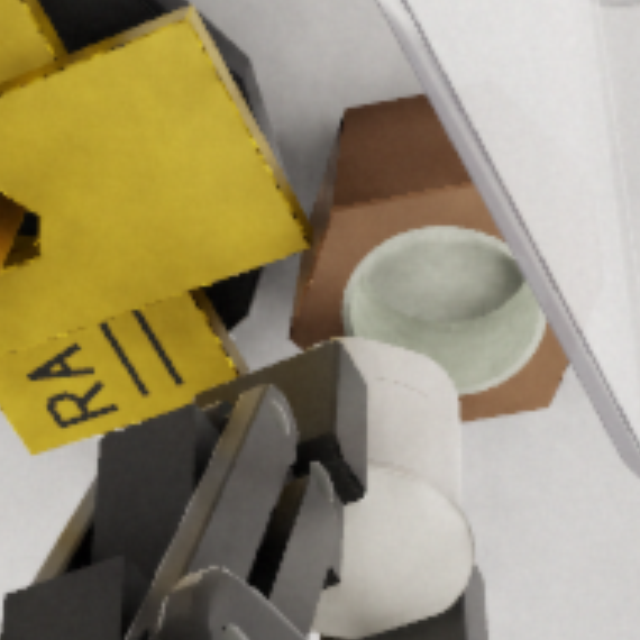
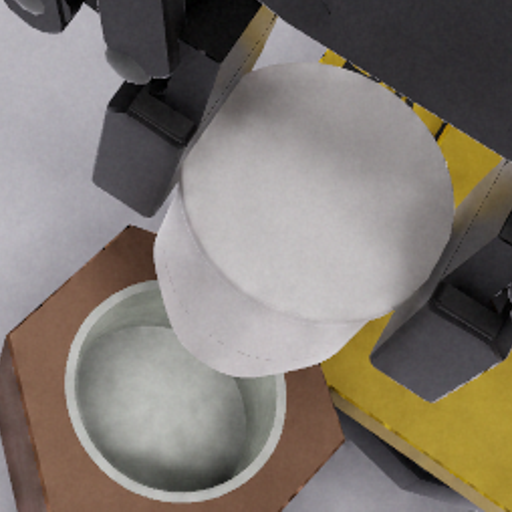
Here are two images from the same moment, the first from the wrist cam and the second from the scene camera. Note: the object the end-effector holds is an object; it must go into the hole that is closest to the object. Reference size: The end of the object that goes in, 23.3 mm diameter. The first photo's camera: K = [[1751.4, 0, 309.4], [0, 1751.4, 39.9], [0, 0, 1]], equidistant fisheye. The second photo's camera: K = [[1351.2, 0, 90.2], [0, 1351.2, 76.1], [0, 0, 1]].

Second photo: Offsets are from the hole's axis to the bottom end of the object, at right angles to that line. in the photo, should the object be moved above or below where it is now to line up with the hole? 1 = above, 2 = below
2
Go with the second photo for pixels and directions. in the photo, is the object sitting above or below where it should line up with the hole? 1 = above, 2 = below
1
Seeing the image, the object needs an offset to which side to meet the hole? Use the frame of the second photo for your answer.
The left
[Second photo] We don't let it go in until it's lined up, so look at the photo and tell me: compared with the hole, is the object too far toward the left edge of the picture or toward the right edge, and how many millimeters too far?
Toward the right edge, 6 mm
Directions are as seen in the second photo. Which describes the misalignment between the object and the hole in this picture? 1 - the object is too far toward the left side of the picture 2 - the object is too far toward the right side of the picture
2
